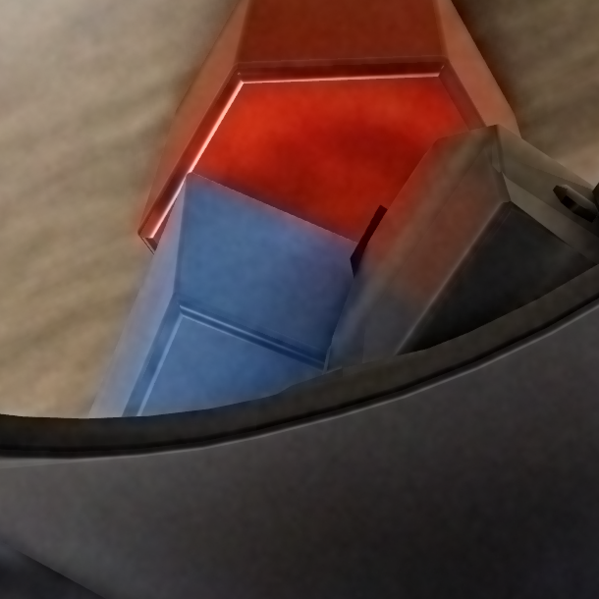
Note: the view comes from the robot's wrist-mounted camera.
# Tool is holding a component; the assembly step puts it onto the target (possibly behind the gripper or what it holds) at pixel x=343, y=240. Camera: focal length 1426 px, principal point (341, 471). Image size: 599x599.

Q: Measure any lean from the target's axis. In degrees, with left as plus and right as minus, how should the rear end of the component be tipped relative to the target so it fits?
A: +3°
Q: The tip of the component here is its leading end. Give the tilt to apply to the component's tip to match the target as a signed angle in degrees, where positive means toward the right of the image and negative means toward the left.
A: +3°
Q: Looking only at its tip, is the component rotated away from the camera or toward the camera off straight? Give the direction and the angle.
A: Away from the camera, 6°
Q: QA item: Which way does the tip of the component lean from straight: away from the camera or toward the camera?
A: The tip leans 6° away from the camera.
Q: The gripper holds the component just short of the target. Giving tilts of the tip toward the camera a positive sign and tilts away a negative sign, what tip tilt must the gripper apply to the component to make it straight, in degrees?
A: +6°
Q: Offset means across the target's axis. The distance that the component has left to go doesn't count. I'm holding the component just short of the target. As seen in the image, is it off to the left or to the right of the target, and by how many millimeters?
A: To the left, 4.7 mm
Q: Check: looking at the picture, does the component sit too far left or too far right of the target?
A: Too far left
